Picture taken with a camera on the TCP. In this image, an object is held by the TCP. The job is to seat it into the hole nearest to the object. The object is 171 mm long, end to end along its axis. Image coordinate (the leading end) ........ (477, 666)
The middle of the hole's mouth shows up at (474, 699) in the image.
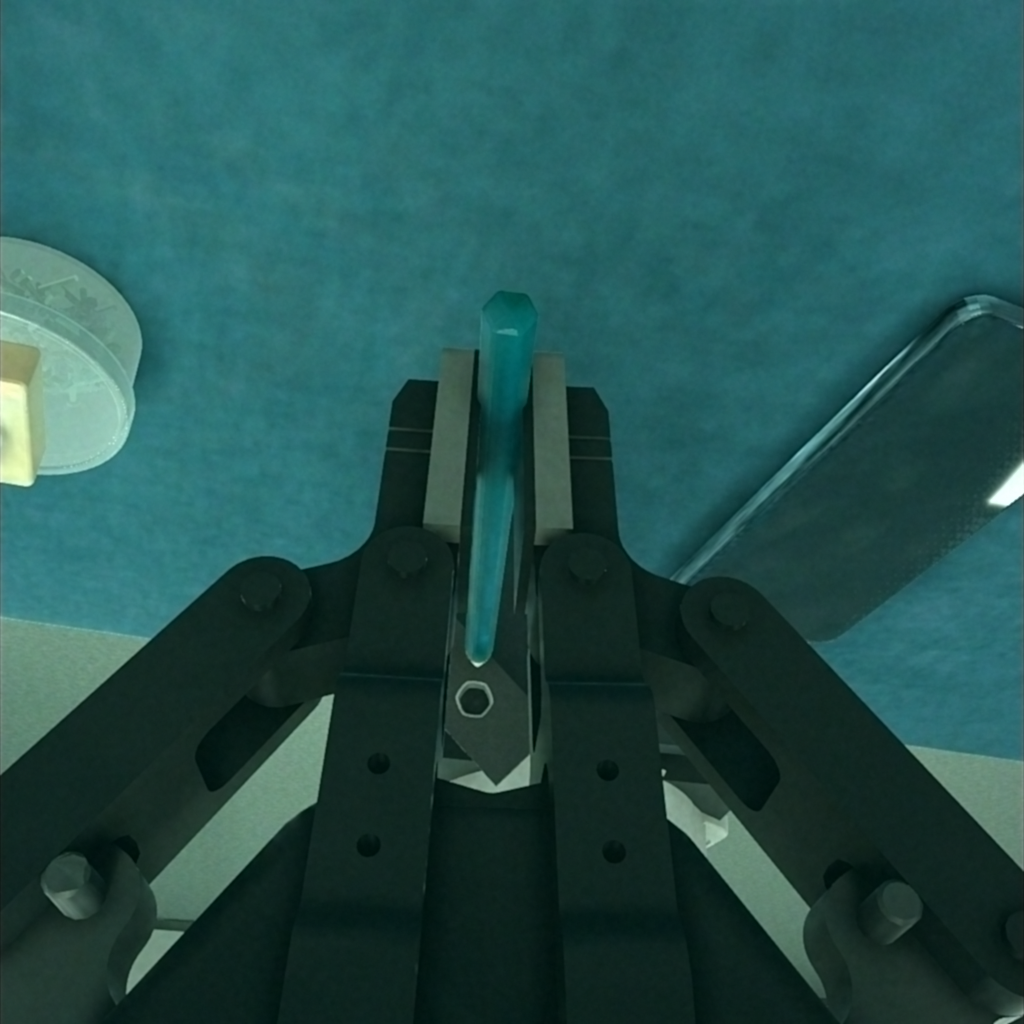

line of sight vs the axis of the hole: 2°
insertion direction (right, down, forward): [-0.03, 0.22, 0.98]
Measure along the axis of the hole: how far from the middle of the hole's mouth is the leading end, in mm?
Unclear when looking along the axis: roughly 0 to 16 mm. A look from the side would settle it.
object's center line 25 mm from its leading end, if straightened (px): (477, 659)
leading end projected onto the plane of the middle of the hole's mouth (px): (477, 666)
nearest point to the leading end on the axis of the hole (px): (474, 698)
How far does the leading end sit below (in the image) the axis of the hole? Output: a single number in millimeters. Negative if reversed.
-9
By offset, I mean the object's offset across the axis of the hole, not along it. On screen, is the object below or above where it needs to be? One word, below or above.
above
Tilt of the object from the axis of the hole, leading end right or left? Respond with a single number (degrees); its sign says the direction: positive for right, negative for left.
-1
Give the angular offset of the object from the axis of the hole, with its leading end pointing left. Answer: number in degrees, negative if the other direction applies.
1
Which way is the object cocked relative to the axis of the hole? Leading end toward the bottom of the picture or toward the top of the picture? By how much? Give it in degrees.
down, 11°
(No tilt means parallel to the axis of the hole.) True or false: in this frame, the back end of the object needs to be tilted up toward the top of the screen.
False
